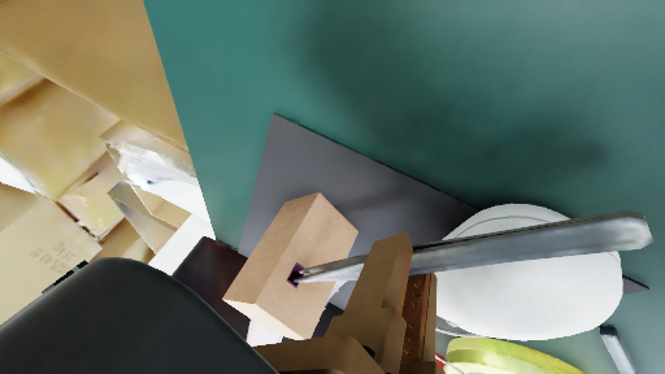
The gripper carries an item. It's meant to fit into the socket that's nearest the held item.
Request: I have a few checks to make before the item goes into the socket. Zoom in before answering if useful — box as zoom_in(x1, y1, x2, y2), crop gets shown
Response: zoom_in(240, 210, 370, 340)
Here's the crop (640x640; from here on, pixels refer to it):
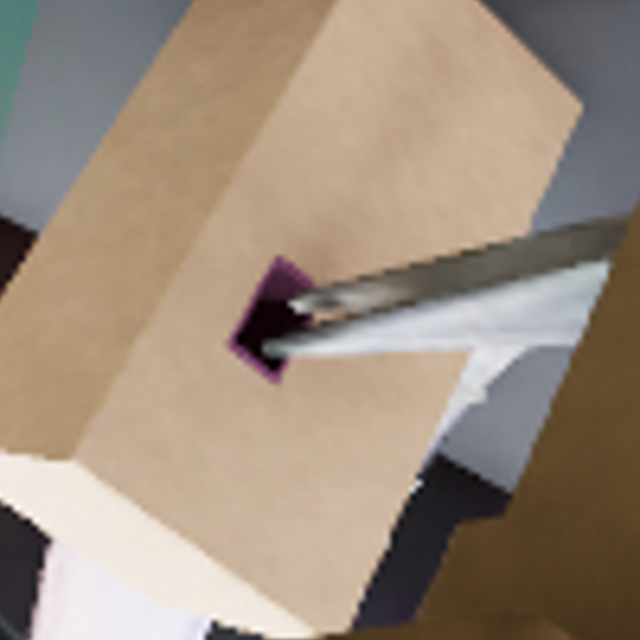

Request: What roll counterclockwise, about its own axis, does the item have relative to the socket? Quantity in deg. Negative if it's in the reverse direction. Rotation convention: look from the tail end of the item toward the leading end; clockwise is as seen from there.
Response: -11

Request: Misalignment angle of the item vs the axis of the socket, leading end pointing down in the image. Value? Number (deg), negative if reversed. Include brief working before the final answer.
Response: Leading end at (280, 323)
30 mm back along its center line: (488, 294)
If it were straight, that would be at (474, 328)
The difference has a component of 34.2 px up in the image
At about 11.49 px/mm, that's 34.2 / 11.49 = 3.0 mm
Its tail end leans asin(3.0 / 30) = 6° that way, so its leading end points down in the image
=> 6

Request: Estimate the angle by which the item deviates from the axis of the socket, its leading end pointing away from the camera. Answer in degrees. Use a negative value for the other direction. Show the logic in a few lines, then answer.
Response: If it were straight, the item would be seen about 35° from end-on
It's seen about 39° from end-on
Its tail end leans 39 - 35 = 4° away from the camera, so its leading end points towards the camera
=> -4

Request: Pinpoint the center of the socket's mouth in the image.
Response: (277, 318)

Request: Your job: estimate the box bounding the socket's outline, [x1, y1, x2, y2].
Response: [233, 261, 318, 375]

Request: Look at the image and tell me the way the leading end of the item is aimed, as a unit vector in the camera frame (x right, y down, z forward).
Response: [-0.70, 0.27, 0.66]

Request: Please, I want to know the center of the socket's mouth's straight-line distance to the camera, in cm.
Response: 17.0 cm

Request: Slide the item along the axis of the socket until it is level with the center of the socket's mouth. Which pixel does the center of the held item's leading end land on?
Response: (277, 323)

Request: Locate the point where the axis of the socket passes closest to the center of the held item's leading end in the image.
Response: (279, 318)
